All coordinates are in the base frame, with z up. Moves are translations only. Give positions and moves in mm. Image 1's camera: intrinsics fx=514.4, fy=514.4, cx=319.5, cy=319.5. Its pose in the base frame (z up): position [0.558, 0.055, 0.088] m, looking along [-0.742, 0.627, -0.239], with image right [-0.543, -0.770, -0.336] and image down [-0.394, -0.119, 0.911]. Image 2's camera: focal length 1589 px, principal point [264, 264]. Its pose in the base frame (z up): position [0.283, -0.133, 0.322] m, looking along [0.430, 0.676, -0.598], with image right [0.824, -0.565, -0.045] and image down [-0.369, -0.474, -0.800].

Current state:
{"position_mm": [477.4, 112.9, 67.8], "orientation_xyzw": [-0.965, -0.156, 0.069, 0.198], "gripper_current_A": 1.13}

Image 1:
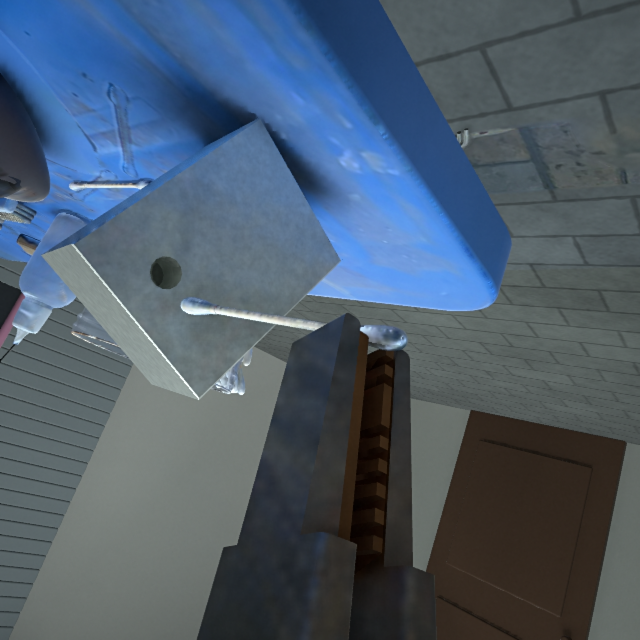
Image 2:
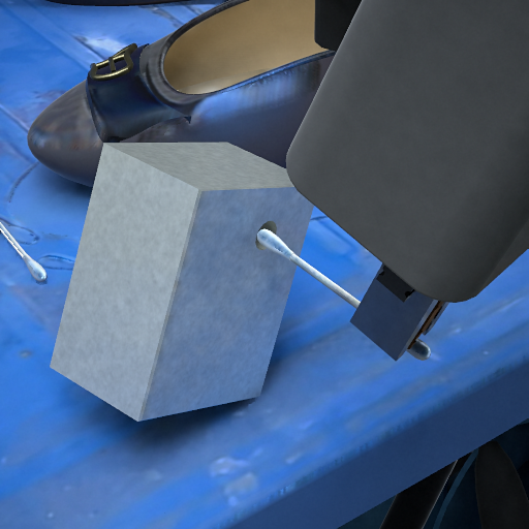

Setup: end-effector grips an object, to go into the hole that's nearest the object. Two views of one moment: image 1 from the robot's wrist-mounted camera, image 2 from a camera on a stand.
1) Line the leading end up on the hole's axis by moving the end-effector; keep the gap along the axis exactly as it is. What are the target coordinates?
[483.9, 114.4, 61.5]
